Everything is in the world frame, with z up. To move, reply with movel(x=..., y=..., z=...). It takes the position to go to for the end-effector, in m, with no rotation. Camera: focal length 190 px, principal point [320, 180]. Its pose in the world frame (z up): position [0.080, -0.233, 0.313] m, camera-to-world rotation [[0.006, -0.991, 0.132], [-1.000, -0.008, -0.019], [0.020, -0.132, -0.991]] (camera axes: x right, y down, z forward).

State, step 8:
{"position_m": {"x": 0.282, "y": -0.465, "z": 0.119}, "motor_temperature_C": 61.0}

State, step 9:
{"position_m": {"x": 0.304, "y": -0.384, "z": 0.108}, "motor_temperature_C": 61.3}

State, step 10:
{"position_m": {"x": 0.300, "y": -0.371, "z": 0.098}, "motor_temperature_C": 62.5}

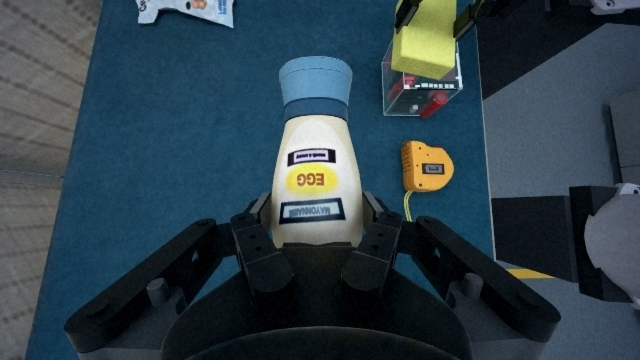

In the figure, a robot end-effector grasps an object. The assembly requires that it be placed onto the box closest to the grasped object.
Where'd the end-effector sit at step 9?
{"x": 0.304, "y": -0.384, "z": 0.108}
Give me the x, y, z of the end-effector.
{"x": 0.300, "y": -0.371, "z": 0.098}
